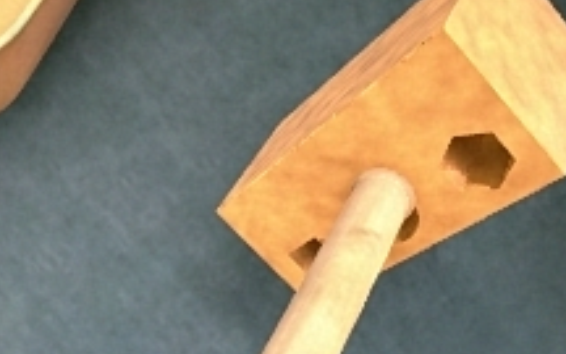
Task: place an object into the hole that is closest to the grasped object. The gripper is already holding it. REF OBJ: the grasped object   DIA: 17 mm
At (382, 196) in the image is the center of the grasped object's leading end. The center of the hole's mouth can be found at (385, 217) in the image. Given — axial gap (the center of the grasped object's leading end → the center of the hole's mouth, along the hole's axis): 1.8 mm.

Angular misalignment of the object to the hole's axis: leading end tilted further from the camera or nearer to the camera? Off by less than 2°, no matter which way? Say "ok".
ok
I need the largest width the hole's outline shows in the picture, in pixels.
67 px
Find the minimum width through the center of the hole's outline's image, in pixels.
53 px
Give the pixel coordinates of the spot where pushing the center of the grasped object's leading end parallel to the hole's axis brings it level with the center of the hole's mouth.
(384, 193)
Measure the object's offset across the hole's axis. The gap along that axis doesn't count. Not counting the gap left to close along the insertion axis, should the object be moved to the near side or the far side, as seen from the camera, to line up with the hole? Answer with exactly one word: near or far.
far
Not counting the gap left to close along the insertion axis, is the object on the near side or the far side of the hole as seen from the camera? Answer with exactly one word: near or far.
near
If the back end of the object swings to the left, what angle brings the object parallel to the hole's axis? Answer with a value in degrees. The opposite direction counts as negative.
0
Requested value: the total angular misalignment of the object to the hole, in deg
0°
